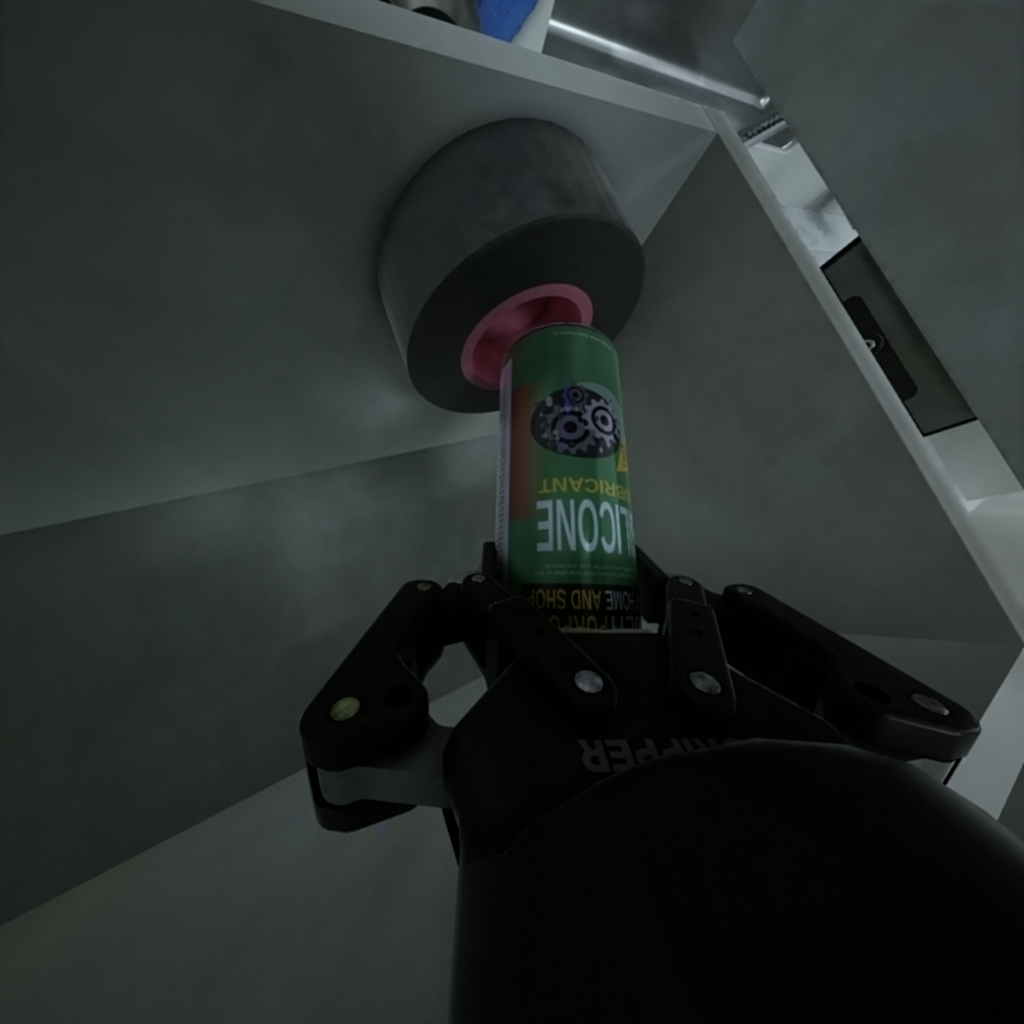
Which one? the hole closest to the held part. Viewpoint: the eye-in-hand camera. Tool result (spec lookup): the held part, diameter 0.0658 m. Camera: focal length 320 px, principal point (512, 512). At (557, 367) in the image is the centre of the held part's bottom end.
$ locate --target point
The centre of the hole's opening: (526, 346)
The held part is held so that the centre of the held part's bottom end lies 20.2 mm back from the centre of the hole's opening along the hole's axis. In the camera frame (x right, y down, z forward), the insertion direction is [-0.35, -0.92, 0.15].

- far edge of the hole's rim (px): (539, 372)
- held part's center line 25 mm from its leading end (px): (558, 405)
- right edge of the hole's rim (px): (581, 315)
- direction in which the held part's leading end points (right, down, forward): [0.02, -0.96, 0.28]
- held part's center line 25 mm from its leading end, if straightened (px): (574, 405)
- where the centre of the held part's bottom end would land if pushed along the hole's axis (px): (544, 338)

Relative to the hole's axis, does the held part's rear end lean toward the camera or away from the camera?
toward

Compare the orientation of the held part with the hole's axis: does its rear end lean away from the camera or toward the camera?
toward

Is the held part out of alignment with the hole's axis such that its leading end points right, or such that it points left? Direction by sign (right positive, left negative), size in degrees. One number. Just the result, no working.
18

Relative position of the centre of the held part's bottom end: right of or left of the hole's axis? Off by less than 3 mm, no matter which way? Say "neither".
right

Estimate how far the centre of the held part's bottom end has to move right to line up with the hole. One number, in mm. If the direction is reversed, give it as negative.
-11
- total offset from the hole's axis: 11 mm
